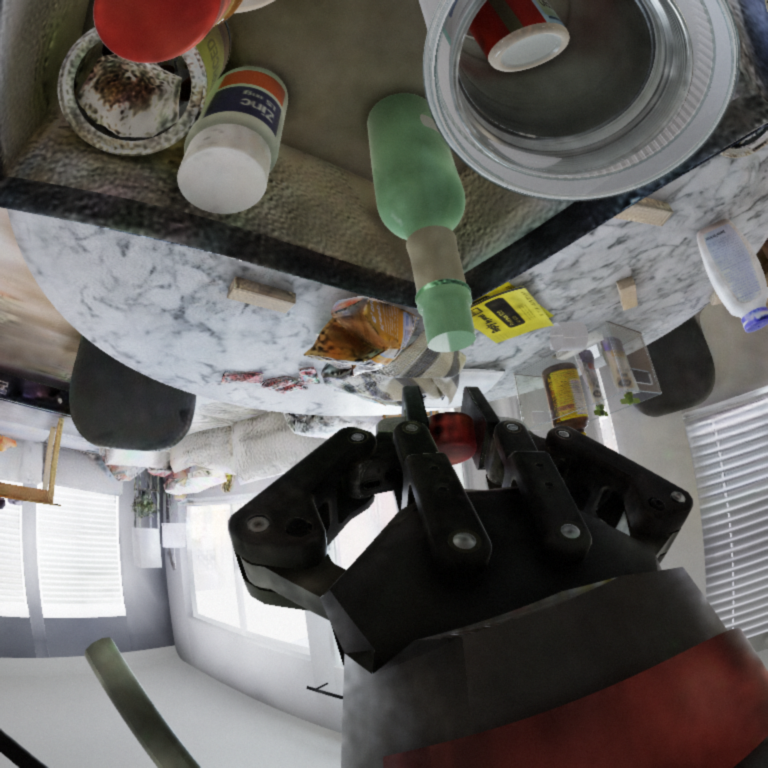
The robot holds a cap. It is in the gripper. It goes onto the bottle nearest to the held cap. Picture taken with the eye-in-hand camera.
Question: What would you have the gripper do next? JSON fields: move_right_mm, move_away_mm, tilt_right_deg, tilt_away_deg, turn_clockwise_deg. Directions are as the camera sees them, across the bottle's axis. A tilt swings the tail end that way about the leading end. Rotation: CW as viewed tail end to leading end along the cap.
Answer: {"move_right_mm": 8.5, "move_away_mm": -3.9, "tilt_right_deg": 0, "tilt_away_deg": 17, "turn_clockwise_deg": 0}
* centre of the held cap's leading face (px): (445, 426)
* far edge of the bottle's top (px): (453, 351)
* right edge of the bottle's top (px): (476, 338)
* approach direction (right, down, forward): [-0.09, -0.94, 0.33]
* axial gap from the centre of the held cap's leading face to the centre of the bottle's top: 36 mm
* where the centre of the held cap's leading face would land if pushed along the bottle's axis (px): (433, 348)
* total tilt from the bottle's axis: 17°
